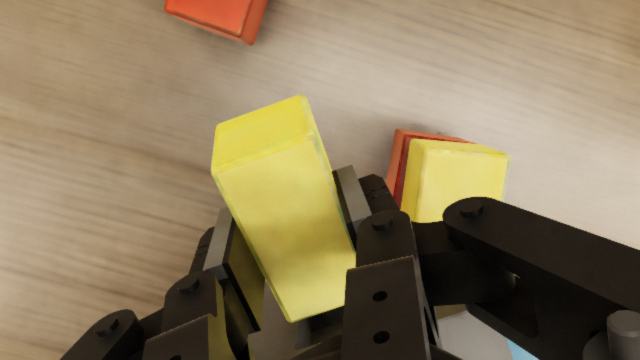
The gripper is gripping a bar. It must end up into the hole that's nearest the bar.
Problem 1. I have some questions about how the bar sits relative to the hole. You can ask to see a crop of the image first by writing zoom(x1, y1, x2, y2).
zoom(120, 10, 470, 360)
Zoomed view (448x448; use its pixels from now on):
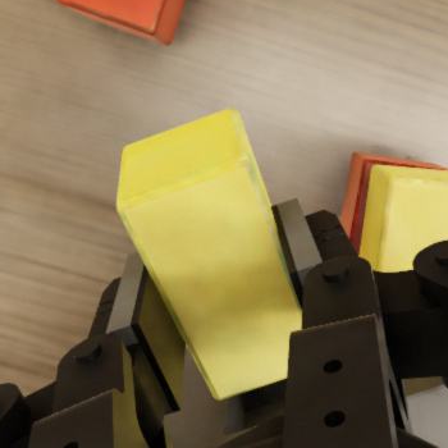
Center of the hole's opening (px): [281, 389]
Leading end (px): [262, 346]
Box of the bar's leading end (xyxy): [208, 295, 327, 404]
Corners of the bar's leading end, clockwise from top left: [208, 328], [303, 295], [327, 367], [216, 404]
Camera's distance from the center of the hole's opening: 16.9 cm
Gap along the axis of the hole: 11.2 mm
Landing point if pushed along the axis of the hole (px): [277, 383]
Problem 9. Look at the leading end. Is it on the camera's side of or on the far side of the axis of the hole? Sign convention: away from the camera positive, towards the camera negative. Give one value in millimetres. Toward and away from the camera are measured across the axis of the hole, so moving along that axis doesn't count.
4.4
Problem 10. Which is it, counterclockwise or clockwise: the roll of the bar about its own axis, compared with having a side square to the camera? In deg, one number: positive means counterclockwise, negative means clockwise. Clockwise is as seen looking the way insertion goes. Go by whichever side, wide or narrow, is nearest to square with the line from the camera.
-8
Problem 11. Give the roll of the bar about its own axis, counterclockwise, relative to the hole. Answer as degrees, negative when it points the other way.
2
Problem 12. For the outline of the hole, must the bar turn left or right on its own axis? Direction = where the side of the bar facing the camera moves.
Left
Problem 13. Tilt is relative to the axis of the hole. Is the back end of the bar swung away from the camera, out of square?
No
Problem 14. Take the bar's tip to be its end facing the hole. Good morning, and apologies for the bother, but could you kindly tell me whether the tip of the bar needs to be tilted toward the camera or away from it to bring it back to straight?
Toward
